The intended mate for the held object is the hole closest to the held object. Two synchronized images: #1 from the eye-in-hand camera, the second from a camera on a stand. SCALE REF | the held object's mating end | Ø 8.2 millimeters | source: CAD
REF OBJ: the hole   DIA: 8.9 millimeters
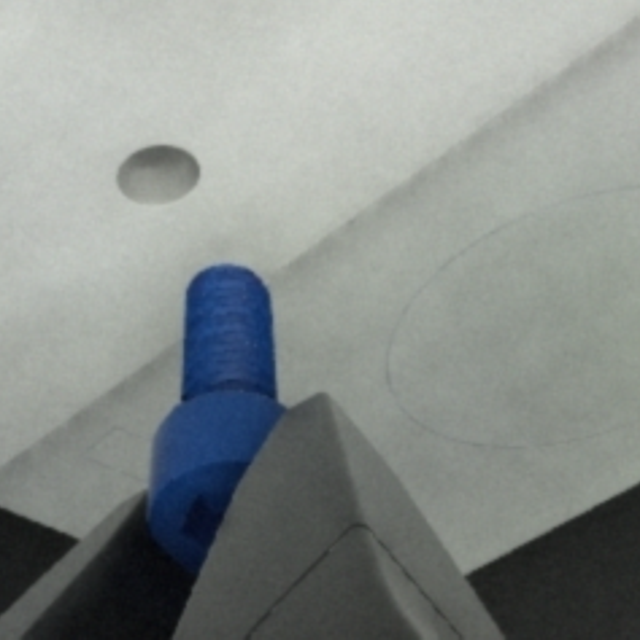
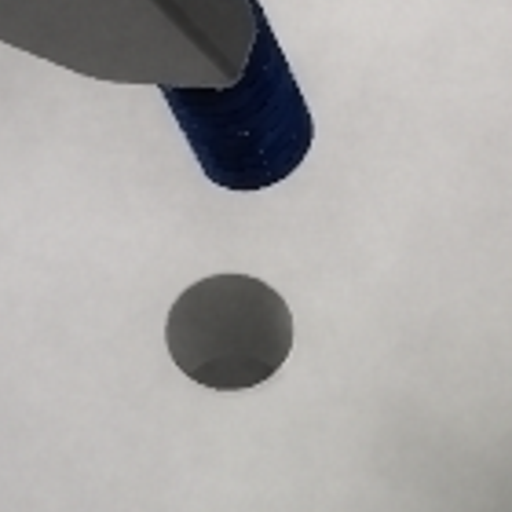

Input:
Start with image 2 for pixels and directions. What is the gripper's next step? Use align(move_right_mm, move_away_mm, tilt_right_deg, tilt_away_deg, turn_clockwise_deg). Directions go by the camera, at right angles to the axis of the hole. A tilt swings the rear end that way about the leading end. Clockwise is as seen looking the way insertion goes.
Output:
align(-2.5, -4.5, 14, -7, 0)
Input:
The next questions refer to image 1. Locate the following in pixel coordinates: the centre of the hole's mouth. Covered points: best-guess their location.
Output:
(158,177)
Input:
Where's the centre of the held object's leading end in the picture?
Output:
(228,298)
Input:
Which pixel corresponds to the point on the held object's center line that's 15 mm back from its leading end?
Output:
(231,404)
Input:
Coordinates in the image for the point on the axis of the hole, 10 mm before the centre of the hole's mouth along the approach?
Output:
(169,242)
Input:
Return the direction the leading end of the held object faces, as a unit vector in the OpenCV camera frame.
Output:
[0.01, -0.47, 0.88]
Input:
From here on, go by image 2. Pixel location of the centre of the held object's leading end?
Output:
(256,142)
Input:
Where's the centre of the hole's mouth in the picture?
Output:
(229,331)
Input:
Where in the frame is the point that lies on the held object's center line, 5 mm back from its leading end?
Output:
(237,100)
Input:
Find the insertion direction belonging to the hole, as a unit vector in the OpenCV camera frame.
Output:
[0.01, 0.45, 0.89]
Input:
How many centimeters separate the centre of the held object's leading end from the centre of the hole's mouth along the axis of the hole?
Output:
2.0 cm
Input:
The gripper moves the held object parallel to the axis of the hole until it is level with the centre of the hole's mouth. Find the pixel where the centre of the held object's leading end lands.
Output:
(261,273)
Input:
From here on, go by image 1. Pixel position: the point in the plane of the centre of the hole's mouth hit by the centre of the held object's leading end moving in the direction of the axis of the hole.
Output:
(199,158)
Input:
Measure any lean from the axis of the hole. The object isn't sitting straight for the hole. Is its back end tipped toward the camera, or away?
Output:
Toward
